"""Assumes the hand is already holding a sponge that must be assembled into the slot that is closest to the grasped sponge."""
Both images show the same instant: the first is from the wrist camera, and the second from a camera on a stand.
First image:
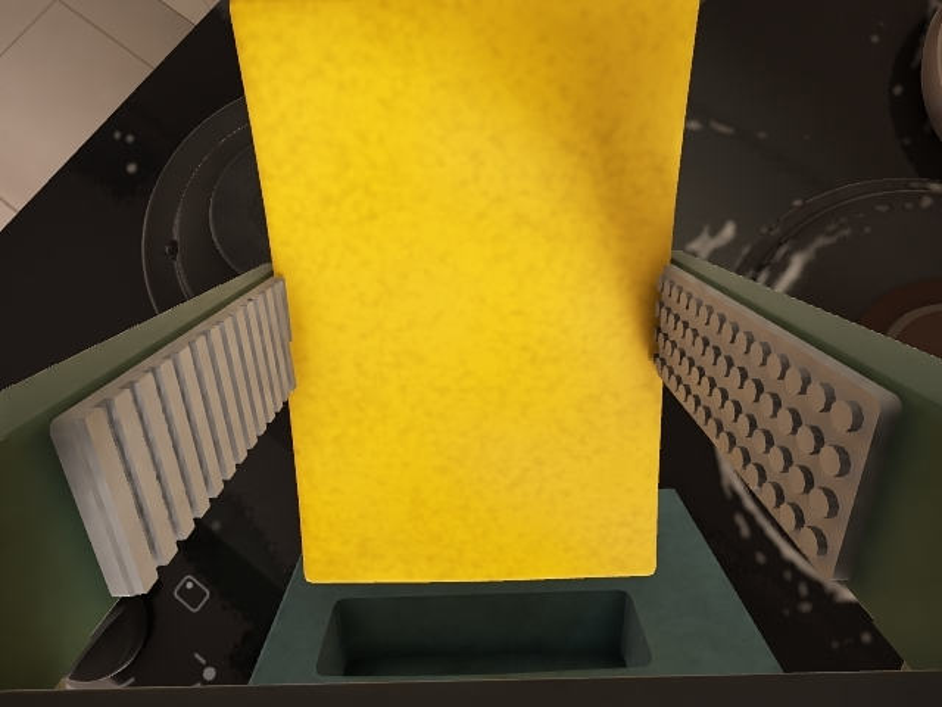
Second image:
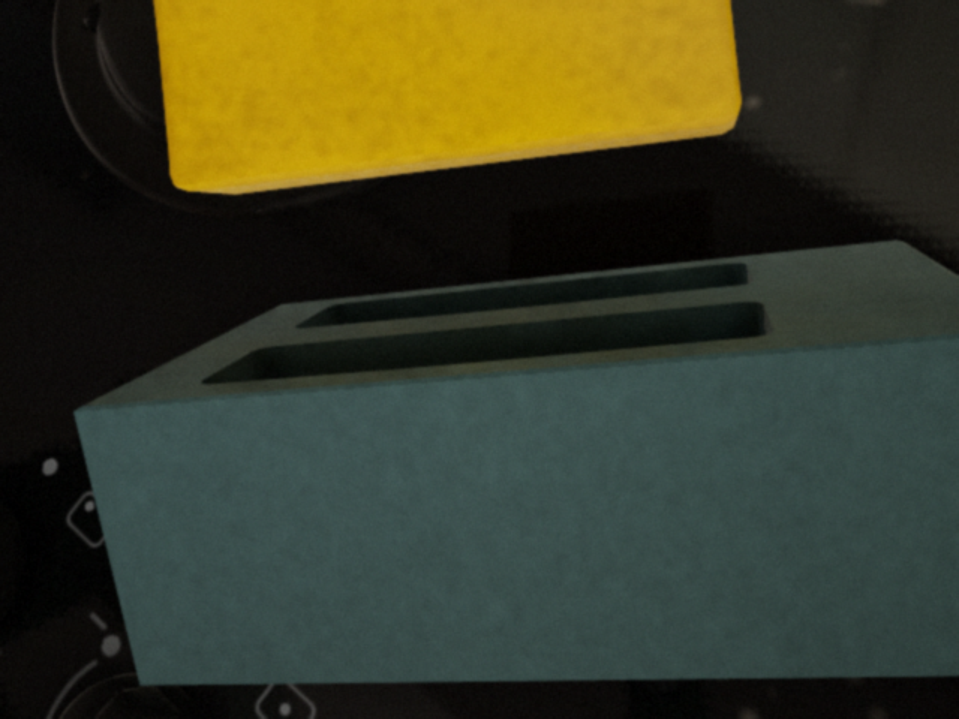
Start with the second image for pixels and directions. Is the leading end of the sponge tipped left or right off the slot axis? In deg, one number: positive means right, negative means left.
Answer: -2

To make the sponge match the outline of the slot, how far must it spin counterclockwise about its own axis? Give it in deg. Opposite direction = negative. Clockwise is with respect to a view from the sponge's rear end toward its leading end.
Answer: 0

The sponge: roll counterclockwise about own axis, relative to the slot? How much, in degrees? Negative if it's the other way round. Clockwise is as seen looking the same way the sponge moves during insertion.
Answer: 0

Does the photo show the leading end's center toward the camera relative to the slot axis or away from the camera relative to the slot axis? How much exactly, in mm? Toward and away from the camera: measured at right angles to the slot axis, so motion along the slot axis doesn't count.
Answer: toward, 2 mm

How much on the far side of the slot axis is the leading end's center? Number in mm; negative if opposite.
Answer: -2

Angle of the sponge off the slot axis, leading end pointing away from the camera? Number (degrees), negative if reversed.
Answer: -7

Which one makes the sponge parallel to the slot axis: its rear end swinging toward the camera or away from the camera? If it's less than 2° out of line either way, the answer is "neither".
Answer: toward

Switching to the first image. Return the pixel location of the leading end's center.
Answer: x=479, y=556

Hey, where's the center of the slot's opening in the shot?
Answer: x=482, y=631

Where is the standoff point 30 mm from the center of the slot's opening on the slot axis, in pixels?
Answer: x=479, y=542

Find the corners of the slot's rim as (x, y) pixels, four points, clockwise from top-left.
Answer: x=335, y=598, x=628, y=589, x=657, y=669, x=311, y=679

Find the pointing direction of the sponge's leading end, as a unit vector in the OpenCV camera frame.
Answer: [0.03, 0.97, 0.26]

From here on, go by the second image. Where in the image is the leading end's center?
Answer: x=452, y=163

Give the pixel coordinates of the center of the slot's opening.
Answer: x=480, y=343

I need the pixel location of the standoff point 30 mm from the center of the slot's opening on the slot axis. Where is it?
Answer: x=452, y=143

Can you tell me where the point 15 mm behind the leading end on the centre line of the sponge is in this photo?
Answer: x=440, y=56

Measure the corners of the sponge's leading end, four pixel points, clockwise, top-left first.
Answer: x=166, y=192, x=741, y=119, x=735, y=134, x=230, y=196

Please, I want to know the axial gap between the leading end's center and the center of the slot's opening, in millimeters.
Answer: 27 mm

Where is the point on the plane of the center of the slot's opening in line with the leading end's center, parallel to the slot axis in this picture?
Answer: x=477, y=346

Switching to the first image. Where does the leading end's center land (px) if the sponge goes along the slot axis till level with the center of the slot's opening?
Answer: x=482, y=637
